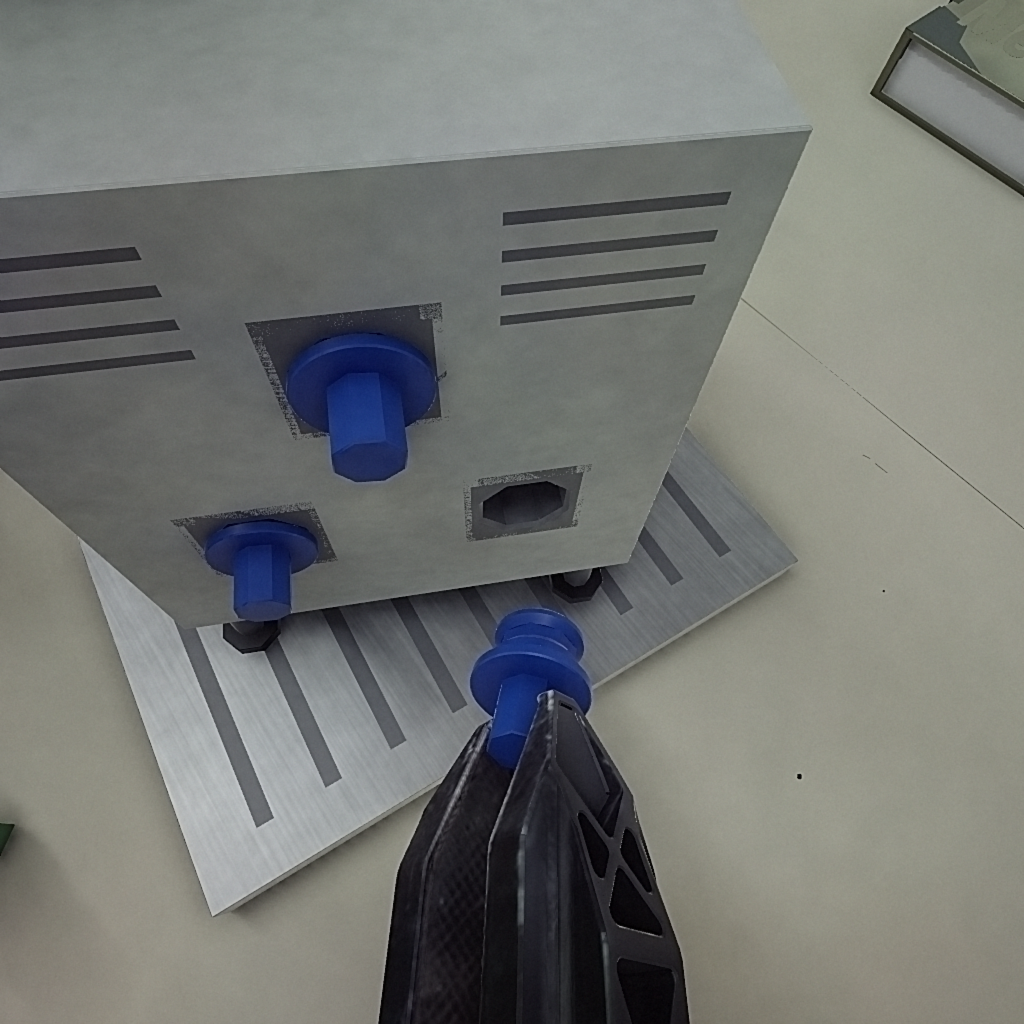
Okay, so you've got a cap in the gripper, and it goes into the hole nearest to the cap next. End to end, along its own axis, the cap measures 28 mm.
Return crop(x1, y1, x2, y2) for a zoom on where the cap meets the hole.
crop(320, 330, 800, 810)
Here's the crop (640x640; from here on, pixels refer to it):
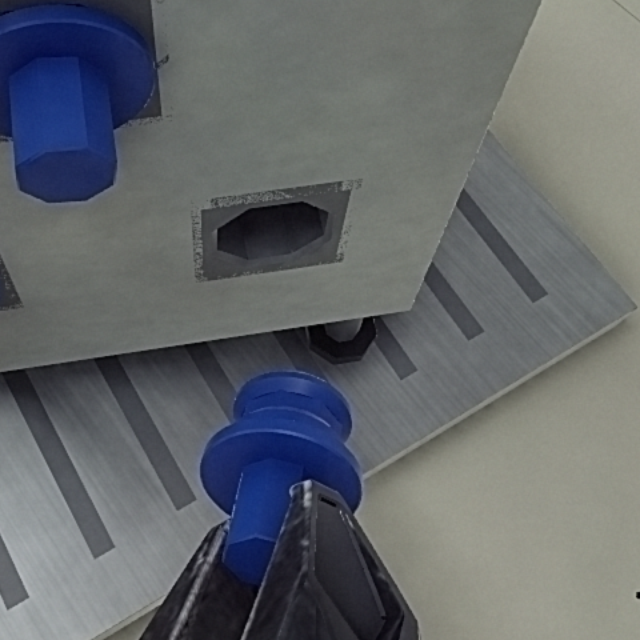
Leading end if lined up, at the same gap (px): [307, 402]

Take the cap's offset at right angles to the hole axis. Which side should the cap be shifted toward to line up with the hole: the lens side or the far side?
the far side
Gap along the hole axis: 29.6 mm
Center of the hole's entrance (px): [272, 235]
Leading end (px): [294, 404]
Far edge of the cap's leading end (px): [295, 441]

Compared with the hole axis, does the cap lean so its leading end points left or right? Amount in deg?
Right, 16°

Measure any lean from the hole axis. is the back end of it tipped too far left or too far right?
left

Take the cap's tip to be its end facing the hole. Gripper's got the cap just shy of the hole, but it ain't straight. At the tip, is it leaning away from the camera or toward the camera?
Away
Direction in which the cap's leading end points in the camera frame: [0.17, -0.61, 0.78]
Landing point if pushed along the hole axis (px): [260, 235]
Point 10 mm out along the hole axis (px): [283, 288]
